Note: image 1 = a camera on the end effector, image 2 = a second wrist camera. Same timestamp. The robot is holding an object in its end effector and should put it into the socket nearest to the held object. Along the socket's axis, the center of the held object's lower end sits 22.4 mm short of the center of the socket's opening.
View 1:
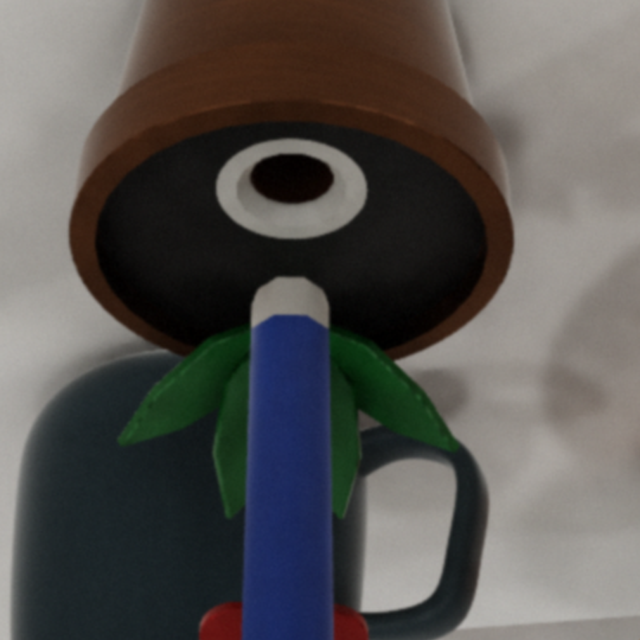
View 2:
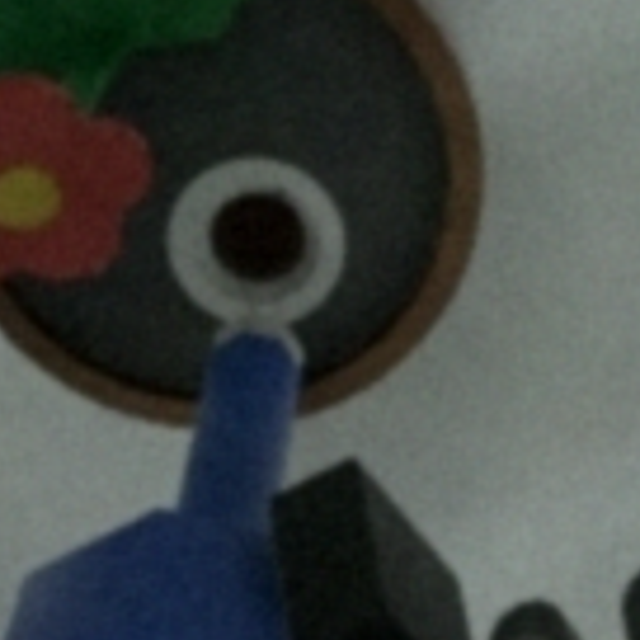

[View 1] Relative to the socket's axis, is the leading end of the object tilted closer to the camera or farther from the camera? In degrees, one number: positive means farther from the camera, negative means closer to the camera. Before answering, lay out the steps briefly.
Leading end at (290, 296)
30 mm back along its center line: (288, 494)
If it were straight, that would be at (286, 500)
The difference has a component of 5.7 px closer to the camera
At about 3.74 px/mm, that's 5.7 / 3.74 = 1.5 mm
Its tail end leans asin(1.5 / 30) = 3° that way, so its leading end points farther from the camera
Answer: 3

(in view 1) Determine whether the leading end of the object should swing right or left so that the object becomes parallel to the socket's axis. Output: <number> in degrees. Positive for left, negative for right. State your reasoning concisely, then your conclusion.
Leading end at (290, 296)
30 mm back along its center line: (288, 494)
If it were straight, that would be at (286, 500)
The difference has a component of 2.5 px right
At about 8.4 px/mm, that's 2.5 / 8.4 = 0.3 mm
Its tail end leans asin(0.3 / 30) = 1° that way, so its leading end points left
Answer: -1

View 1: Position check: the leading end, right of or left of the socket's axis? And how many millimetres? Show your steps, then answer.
Leading end at (290, 296), socket at (291, 191)
Gap along the axis ≈ 22.4 mm
Pushed straight in, it lands at (292, 168)
Its miss has a component of 1.0 px right
Scale that way ≈ 6.93 px/mm
Offset = 1.0 / 6.93 = 0.1 mm
Answer: Right, 0.1 mm

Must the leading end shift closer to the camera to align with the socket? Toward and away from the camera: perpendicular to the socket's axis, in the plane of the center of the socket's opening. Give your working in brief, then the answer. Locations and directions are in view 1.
View 1: leading end at (290, 296), socket at (291, 191)
View 2: leading end at (257, 346), socket at (255, 243)
Let g be the gap along the axis, d the offset away from view 1's camera, and s the offset to the right in view 1
s ≈ 0.1 mm
In view 1 it looks 13.7 mm out along the axis: 0.76 g + 0.65 d = 13.7
In view 2 it looks 11.2 mm out along the axis: 0.35 g - 0.64 d + 0.68 s = 11.2
Solving: g = 22.4 mm, d = -5.1 mm
Answer: No
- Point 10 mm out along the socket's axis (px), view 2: (247, 272)
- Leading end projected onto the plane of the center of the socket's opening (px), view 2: (275, 277)
